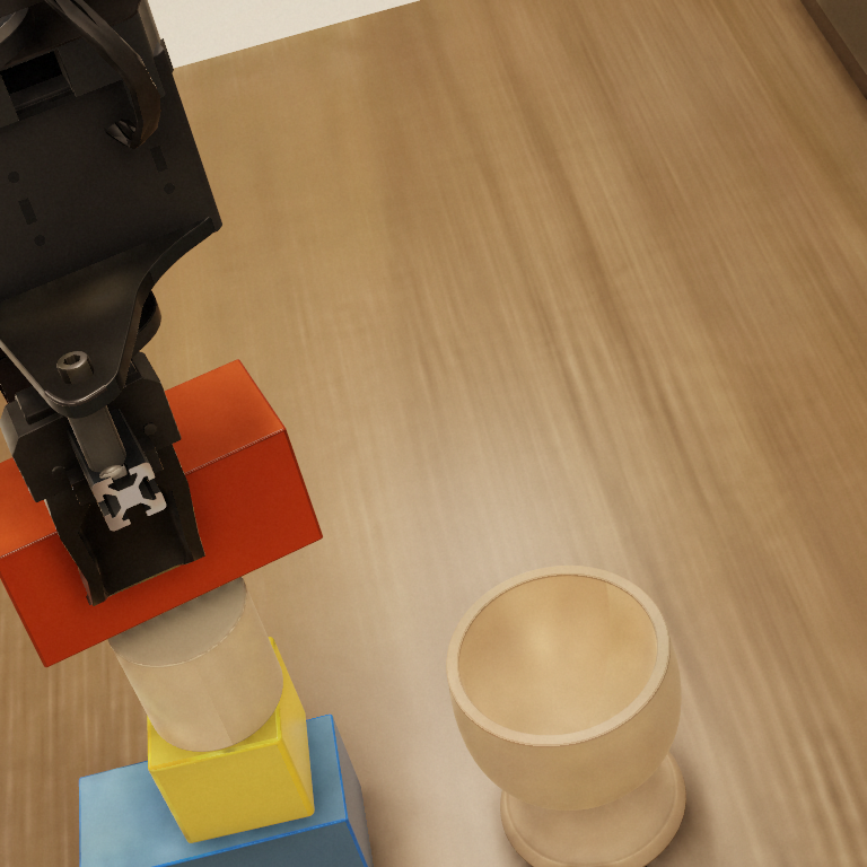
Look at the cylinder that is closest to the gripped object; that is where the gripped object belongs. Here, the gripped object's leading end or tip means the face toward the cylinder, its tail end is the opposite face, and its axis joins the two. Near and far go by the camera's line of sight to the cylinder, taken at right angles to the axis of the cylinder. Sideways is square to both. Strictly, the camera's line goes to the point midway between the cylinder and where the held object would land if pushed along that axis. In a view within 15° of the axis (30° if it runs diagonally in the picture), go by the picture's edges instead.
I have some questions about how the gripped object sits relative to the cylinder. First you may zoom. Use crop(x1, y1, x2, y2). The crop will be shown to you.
crop(0, 340, 460, 800)
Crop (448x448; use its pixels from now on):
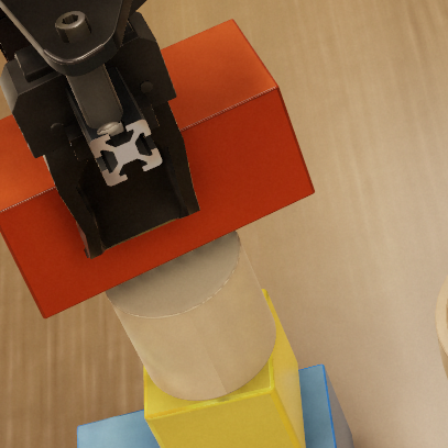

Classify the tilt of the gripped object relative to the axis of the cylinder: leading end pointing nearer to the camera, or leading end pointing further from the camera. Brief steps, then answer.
Leading end at [162, 215]
10 mm back along its center line: [147, 181]
If it were straight, that would be at [147, 184]
The difference has a component of 3.0 px further from the camera
At about 3.29 px/mm, that's 3.0 / 3.29 = 0.9 mm
Its tail end leans asin(0.9 / 10) = 5° that way, so its leading end points nearer to the camera
So: nearer

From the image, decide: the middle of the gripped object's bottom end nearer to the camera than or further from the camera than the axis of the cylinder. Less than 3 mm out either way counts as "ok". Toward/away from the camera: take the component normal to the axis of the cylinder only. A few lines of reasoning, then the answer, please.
Leading end at [162, 215], cylinder at [170, 259]
Gap along the axis ≈ 3.5 mm
Pushed straight on, it lands at [167, 226]
Its miss has a component of 32.0 px further from the camera
Scale that way ≈ 3.37 px/mm
Offset = 32.0 / 3.37 = 9.5 mm
So: further

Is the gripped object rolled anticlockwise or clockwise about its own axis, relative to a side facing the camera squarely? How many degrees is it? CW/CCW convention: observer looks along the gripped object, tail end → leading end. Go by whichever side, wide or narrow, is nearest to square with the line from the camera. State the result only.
anticlockwise, 2°
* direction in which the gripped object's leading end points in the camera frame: [0.21, 0.76, 0.62]
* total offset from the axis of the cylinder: 9.8 mm
